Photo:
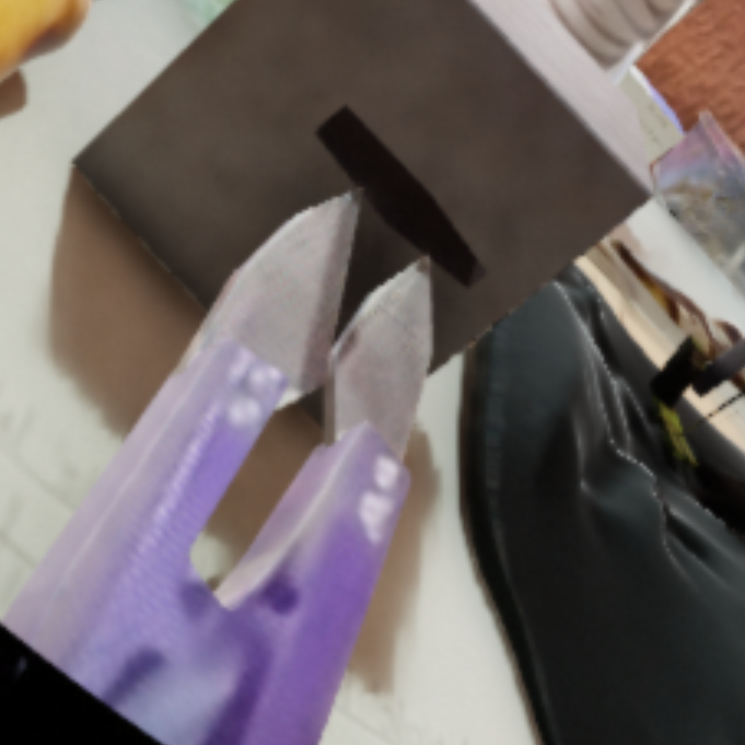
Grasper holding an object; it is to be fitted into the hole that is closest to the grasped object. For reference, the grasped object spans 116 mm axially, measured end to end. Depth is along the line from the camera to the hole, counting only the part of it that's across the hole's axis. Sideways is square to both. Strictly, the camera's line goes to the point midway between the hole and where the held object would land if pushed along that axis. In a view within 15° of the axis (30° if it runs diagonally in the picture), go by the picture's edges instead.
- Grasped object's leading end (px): [392, 223]
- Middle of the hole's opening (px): [402, 202]
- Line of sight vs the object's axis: 36°
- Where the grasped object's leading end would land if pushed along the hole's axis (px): [403, 200]
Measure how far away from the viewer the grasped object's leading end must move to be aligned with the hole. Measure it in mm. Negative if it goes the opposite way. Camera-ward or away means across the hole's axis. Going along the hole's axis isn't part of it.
+0.3
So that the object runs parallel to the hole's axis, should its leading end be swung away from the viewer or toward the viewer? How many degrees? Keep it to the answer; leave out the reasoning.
14° away
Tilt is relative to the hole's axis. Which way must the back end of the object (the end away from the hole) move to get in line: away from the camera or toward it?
Toward it
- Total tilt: 14°
